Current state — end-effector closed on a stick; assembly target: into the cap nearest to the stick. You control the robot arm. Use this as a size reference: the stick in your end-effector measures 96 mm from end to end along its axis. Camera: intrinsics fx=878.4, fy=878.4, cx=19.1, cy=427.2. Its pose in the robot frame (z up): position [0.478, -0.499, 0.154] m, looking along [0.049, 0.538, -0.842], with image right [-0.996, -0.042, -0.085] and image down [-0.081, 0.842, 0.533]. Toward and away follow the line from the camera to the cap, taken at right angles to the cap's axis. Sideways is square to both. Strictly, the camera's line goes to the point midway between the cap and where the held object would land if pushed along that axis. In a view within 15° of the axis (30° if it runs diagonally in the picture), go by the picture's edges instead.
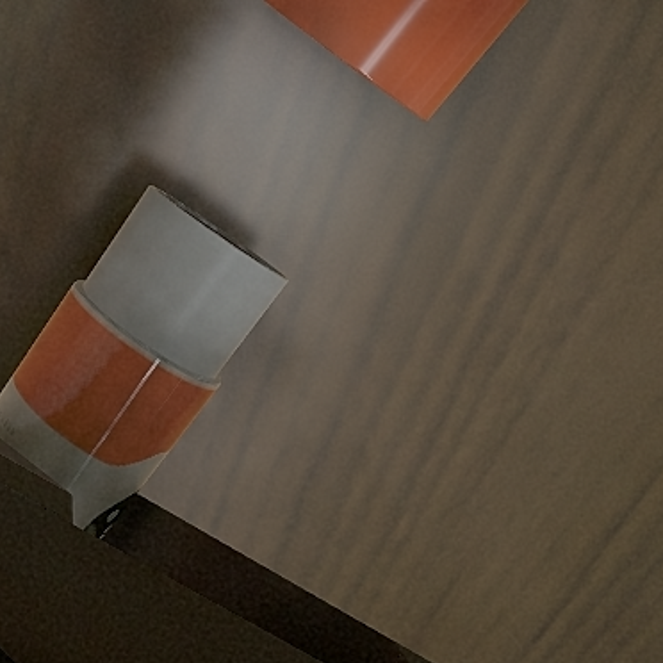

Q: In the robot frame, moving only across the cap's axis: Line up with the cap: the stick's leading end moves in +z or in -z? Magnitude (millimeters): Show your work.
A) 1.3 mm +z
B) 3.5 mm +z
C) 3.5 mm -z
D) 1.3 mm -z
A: Move right ≈ -1.7 mm, along [-0.84, 0.47, 0.29]
Move away from the camera ≈ -1.9 mm, along [-0.26, 0.14, -0.96]
z: -1.7 × 0.29 + -1.9 × -0.96 = 1.3 mm
Final answer: A
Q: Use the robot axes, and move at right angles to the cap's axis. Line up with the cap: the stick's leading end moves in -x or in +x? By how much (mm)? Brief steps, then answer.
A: Move right ≈ -1.7 mm, along [-0.84, 0.47, 0.29]
Move away from the camera ≈ -1.9 mm, along [-0.26, 0.14, -0.96]
x: -1.7 × -0.84 + -1.9 × -0.26 = 1.9 mm
Final answer: +x, 1.9 mm
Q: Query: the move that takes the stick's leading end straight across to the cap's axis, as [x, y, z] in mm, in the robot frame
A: [1.9, -1.0, 1.4]
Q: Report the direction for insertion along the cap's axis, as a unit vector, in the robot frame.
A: [-0.49, -0.87, 0.00]
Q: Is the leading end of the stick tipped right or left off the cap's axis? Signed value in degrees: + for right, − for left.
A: -3
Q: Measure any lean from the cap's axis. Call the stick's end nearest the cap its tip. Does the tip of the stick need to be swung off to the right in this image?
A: Yes.
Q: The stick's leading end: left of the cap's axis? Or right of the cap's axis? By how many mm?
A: right, 1.7 mm
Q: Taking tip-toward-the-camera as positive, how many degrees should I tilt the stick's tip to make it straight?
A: 10 degrees
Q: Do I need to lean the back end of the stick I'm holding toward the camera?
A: No.
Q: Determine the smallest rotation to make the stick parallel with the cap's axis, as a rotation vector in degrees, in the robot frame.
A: [-9, 5, 0]
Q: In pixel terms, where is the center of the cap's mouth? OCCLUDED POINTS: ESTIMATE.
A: [340, 57]
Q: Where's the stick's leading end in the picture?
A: [219, 231]
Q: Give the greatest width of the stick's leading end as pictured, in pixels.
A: 168 px
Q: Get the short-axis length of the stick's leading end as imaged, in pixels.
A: 7 px
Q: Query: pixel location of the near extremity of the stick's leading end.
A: [217, 234]
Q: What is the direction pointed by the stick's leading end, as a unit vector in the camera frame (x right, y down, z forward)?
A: [0.53, -0.78, -0.33]
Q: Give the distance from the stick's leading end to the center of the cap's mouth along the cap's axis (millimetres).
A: 26.8 mm
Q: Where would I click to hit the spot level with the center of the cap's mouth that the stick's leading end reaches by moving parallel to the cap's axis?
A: [350, 64]
